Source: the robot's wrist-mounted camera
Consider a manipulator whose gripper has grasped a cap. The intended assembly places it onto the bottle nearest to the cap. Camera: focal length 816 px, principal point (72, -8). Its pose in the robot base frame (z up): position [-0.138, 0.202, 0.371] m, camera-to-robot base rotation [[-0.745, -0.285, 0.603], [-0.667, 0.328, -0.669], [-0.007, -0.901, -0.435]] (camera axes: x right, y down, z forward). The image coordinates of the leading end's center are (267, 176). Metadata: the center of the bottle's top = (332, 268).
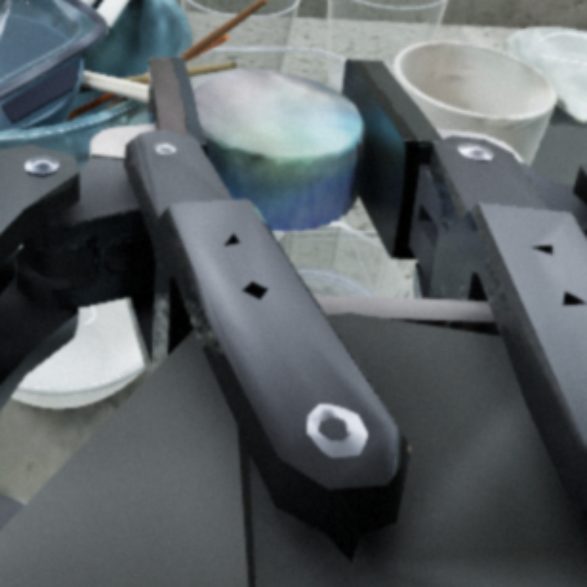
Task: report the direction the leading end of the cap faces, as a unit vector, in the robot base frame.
[-0.03, 0.05, -1.00]

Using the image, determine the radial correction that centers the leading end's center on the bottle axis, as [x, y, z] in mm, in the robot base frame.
[-14.2, -3.5, 0.0]

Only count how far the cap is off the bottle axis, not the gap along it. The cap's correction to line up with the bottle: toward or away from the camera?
Toward

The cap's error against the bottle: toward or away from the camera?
Away

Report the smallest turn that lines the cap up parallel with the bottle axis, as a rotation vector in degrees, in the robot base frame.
[-3, -2, 0]
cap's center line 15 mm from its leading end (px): (275, 110)
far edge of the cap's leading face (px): (277, 132)
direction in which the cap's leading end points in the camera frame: [0.00, 0.92, 0.38]
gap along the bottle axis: 17.1 mm
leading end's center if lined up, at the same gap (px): (344, 199)
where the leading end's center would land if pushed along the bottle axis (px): (259, 243)
